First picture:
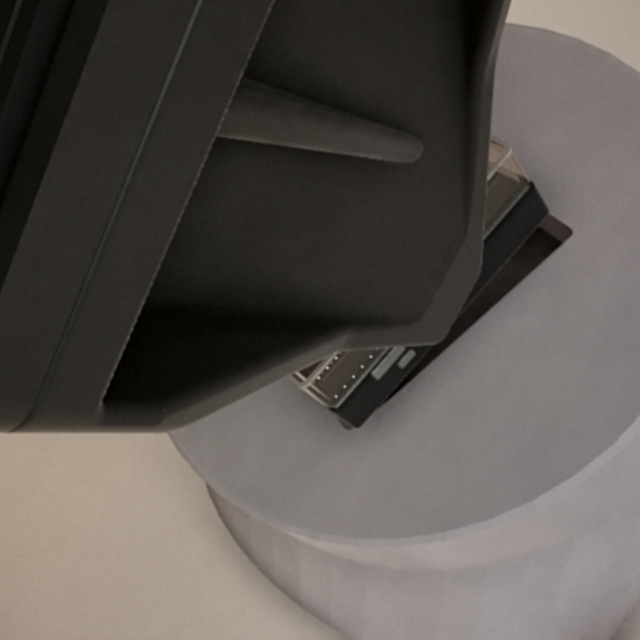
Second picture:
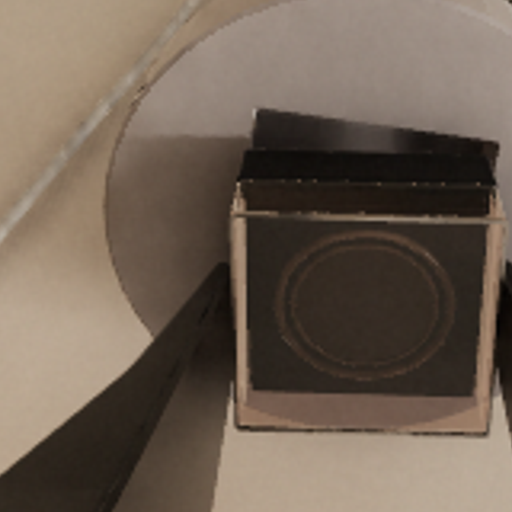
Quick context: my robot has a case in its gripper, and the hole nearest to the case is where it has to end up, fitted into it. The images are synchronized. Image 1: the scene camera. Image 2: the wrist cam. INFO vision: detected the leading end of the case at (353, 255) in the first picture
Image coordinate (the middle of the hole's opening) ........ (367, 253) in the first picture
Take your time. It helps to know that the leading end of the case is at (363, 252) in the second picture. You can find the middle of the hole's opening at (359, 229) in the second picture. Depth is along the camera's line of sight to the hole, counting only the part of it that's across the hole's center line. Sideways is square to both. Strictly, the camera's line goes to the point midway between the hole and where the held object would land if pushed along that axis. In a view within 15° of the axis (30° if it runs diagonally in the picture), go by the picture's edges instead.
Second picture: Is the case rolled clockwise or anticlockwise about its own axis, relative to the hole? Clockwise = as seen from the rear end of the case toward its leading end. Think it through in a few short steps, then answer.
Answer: Across its leading end, its midline runs from (245, 249) to (481, 255)
Matched to the hole, that would run from (246, 236) to (479, 268)
So it's rolled about 8° anticlockwise
Answer: anticlockwise

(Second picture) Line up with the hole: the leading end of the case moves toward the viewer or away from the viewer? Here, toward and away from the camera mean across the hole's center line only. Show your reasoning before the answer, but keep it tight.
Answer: The second picture: leading end at (363, 252), hole at (359, 229)
The first picture: leading end at (353, 255), hole at (367, 253)
Let g be the gap along the axis, d the offset away from the second picture's camera, and s the offset to the right in the second picture
s ≈ 0.5 mm
In the second picture it looks 3.7 mm out along the axis: 0.61 g + 0.8 d = 3.7
In the first picture it looks -2.0 mm across the axis (right is positive): -0.97 d + 0.24 s = -2.0
Solving: g = 3.2 mm, d = 2.2 mm
Answer: toward

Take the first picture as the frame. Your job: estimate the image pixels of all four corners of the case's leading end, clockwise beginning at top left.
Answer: (348, 112), (554, 211), (359, 433), (199, 289)

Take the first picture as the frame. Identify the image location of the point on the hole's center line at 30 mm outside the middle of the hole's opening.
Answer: (281, 159)

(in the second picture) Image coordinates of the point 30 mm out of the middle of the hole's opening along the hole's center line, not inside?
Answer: (362, 365)

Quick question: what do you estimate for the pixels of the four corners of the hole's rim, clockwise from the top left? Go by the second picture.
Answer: (254, 107), (503, 142), (456, 342), (226, 310)

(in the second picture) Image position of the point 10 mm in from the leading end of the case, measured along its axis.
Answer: (364, 293)

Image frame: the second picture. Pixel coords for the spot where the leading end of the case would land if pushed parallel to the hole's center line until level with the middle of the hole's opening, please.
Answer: (363, 240)

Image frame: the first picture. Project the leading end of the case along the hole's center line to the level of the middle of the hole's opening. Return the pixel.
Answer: (361, 264)
